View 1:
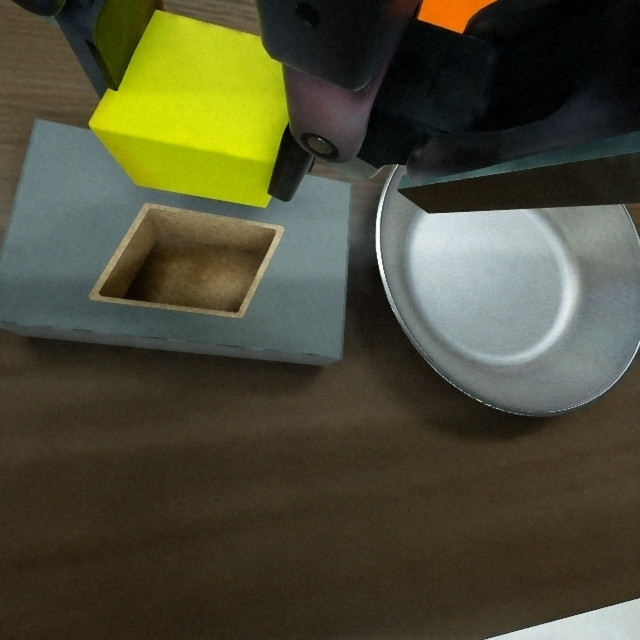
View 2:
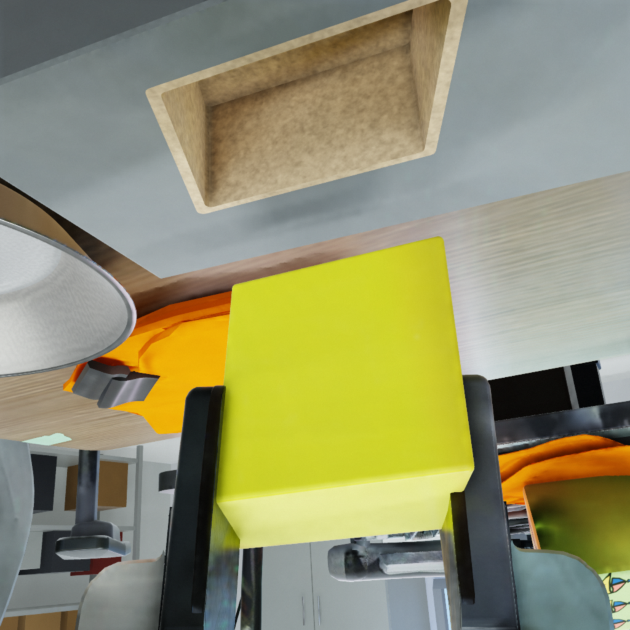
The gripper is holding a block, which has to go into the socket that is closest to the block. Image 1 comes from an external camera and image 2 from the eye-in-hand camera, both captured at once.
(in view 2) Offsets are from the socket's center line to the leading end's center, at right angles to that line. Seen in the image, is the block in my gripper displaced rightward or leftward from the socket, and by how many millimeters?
Rightward, 3 mm
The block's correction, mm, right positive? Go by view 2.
-3 mm
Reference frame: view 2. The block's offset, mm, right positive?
3 mm
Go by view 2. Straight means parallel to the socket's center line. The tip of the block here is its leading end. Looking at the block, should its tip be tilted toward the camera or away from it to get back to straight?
toward
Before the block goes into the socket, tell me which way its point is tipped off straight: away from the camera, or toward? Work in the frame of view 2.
Away
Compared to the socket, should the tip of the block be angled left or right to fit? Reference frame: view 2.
Left.
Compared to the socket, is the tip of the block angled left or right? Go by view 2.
Right.
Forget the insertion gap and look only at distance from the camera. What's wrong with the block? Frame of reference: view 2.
Too far from the camera.
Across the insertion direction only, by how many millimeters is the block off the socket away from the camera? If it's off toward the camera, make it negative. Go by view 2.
+28 mm
